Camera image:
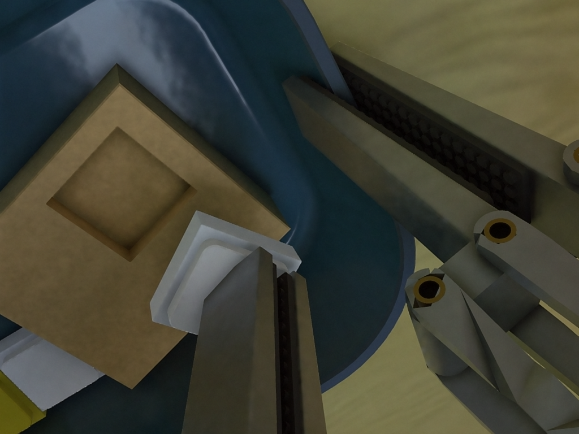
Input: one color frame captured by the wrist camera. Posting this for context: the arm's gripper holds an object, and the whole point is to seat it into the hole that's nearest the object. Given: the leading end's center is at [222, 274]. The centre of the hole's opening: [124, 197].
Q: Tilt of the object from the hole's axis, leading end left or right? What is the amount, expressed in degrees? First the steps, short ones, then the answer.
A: Leading end at [222, 274]
10 mm back along its center line: [228, 291]
If it were straight, that would be at [228, 292]
The difference has a component of 0.2 px right
At about 3.67 px/mm, that's 0.2 / 3.67 = 0.1 mm
Its rear end leans asin(0.1 / 10) = 1° that way, so its leading end points left
Answer: Left, 1 deg
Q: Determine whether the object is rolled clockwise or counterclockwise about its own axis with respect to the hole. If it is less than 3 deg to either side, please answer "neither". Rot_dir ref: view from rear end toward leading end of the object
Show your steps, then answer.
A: Across its leading end, its midline runs from [172, 257] to [268, 290]
Matched to the hole, that would run from [181, 244] to [259, 302]
So it's rolled about 17° counterclockwise
Answer: Counterclockwise
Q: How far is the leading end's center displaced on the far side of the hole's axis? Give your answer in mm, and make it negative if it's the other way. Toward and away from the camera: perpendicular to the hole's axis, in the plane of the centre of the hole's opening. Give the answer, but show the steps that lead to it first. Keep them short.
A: Leading end at [222, 274], hole at [124, 197]
Gap along the axis ≈ 32.4 mm
Pushed straight in, it lands at [205, 226]
Its miss has a component of 46.2 px to the far side
Scale that way ≈ 2.82 px/mm
Offset = 46.2 / 2.82 = 16.4 mm
Answer: 16.4
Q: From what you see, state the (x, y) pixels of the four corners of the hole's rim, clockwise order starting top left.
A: [117, 125], [198, 191], [130, 262], [45, 203]
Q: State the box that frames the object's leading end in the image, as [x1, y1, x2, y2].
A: [149, 209, 292, 332]
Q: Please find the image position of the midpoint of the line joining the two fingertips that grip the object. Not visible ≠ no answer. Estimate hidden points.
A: [255, 292]
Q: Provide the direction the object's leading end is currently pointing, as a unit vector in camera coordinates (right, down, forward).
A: [-0.27, -0.40, 0.87]
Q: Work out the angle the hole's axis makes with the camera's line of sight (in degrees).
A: 23 deg
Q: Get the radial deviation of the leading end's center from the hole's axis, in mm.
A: 28.2 mm
